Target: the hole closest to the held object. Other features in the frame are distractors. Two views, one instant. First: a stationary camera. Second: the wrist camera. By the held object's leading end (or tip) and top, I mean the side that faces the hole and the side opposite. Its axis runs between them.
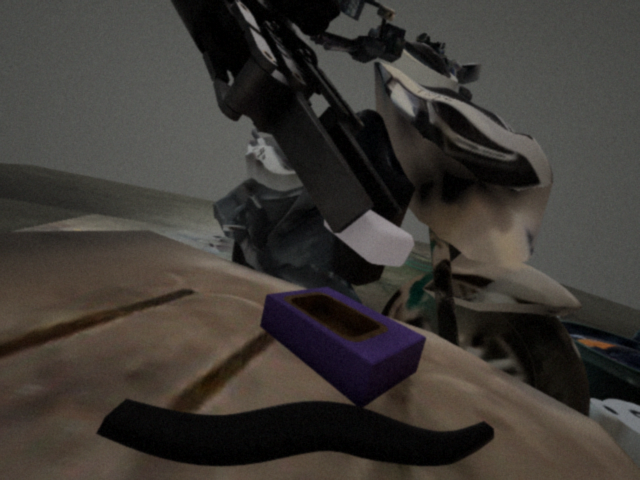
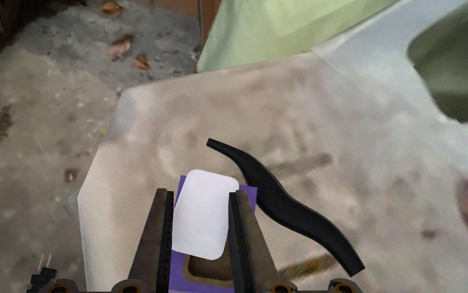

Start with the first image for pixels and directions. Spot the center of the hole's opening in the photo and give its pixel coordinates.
(334, 312)
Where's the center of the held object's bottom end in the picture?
(359, 245)
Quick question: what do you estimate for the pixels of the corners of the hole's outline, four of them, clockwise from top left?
(286, 299), (322, 293), (384, 326), (349, 339)
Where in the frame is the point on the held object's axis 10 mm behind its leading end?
(369, 227)
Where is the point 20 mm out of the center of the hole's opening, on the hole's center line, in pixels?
(343, 273)
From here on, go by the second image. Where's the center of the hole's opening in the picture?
(216, 241)
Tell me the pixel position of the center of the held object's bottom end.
(203, 221)
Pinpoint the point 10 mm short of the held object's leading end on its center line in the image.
(204, 209)
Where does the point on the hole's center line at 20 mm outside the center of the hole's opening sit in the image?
(218, 231)
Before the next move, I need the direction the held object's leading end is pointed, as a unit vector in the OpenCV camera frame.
[-0.11, 0.66, 0.74]
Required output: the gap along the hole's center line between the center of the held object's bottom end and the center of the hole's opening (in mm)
33.8
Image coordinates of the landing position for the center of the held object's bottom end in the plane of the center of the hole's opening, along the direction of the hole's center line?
(201, 239)
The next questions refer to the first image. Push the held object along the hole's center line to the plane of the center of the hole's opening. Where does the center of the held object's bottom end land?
(344, 309)
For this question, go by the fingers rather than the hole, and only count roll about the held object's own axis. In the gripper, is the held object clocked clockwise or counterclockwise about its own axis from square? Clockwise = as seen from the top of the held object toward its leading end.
clockwise
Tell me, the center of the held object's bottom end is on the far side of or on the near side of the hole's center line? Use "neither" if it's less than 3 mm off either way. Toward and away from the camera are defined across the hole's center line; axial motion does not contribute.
far side
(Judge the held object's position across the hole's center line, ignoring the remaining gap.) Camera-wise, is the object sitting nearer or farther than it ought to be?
farther
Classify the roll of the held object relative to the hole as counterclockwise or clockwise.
clockwise
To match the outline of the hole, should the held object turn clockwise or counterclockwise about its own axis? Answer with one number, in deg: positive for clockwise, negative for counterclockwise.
-6.4
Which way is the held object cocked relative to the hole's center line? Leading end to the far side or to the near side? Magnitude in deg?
7.2° to the far side
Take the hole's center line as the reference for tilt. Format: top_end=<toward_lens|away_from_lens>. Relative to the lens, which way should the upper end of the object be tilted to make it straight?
top_end=away_from_lens
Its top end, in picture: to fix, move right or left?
left
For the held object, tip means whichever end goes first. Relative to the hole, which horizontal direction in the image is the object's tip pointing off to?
Left
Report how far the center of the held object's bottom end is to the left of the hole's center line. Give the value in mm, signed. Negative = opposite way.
-4.5
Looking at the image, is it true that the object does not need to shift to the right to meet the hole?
Yes
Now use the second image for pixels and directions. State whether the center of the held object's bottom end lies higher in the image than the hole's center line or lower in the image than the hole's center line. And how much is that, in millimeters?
0.7 mm higher
